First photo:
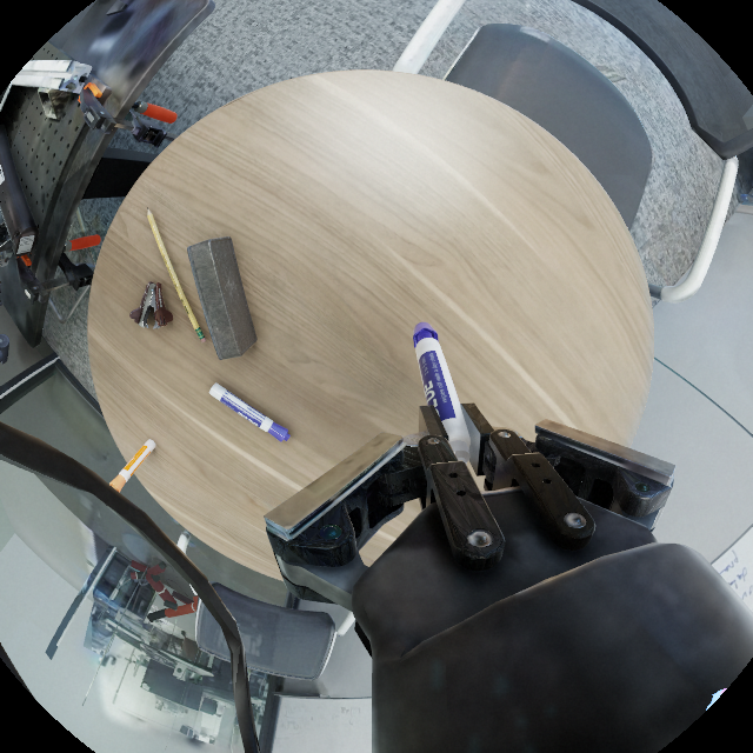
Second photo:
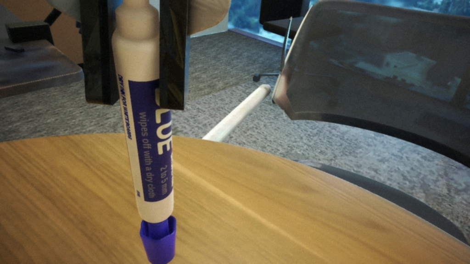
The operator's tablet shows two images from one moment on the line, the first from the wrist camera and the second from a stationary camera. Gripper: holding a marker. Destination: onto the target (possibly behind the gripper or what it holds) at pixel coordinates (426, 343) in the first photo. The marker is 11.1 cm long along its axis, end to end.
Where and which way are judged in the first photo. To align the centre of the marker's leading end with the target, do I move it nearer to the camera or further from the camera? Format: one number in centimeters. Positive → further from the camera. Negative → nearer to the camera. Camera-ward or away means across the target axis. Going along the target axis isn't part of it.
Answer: -0.03
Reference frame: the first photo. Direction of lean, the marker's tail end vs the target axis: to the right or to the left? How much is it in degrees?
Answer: 0°
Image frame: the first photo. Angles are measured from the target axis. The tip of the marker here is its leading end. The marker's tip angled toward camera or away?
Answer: toward
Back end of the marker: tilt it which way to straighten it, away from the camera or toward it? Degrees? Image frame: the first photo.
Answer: Toward the camera, 10°
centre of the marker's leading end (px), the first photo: (427, 348)
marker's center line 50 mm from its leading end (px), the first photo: (440, 393)
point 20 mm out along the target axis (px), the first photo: (429, 354)
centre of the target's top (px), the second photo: (157, 218)
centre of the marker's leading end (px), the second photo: (156, 208)
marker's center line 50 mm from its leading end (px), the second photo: (149, 134)
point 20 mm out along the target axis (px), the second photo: (154, 189)
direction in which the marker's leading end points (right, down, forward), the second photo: [-0.12, 0.74, 0.66]
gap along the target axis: 0.78 cm
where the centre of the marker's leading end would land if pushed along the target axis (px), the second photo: (157, 218)
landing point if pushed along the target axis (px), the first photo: (426, 344)
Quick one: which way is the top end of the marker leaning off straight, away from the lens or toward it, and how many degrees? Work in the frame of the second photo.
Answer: Toward the lens, 10°
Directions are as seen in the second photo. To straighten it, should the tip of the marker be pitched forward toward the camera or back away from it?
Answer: The tip should be pitched forward toward the camera.
